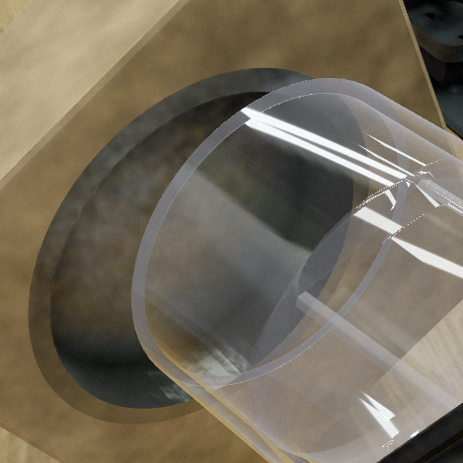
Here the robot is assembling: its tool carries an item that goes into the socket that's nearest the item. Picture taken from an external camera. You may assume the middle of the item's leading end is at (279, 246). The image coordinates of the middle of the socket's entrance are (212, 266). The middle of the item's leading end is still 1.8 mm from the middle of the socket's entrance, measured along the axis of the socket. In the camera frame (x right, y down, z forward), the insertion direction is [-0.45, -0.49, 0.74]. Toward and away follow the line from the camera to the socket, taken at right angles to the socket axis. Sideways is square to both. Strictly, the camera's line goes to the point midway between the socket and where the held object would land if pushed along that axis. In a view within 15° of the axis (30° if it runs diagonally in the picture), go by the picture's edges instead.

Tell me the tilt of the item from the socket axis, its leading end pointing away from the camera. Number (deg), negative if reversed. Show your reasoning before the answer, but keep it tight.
If it were straight, the item would be seen about 52° from end-on
It's seen about 52° from end-on
Its tail end leans 52 - 52 = 0°
Final answer: 0

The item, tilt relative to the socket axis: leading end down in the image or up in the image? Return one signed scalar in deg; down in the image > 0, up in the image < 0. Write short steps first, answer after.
Leading end at (279, 246)
50 mm back along its center line: (446, 365)
If it were straight, that would be at (444, 369)
The difference has a component of 4.3 px up in the image
At about 5.23 px/mm, that's 4.3 / 5.23 = 0.8 mm
Its tail end leans asin(0.8 / 50) = 1° that way, so its leading end points down in the image
Final answer: 1

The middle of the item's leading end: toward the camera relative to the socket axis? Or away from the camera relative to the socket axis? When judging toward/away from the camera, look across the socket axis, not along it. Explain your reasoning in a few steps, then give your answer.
Leading end at (279, 246), socket at (212, 266)
Gap along the axis ≈ 1.8 mm
Pushed straight in, it lands at (274, 243)
Its miss has a component of 32.6 px away from the camera
Scale that way ≈ 2.67 px/mm
Offset = 32.6 / 2.67 = 12.2 mm
Final answer: Away

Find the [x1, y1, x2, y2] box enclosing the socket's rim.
[50, 92, 352, 408]

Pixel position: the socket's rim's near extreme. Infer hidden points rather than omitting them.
(99, 182)

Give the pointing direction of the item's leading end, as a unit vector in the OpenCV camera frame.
[-0.46, -0.48, 0.75]

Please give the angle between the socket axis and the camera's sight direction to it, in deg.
49
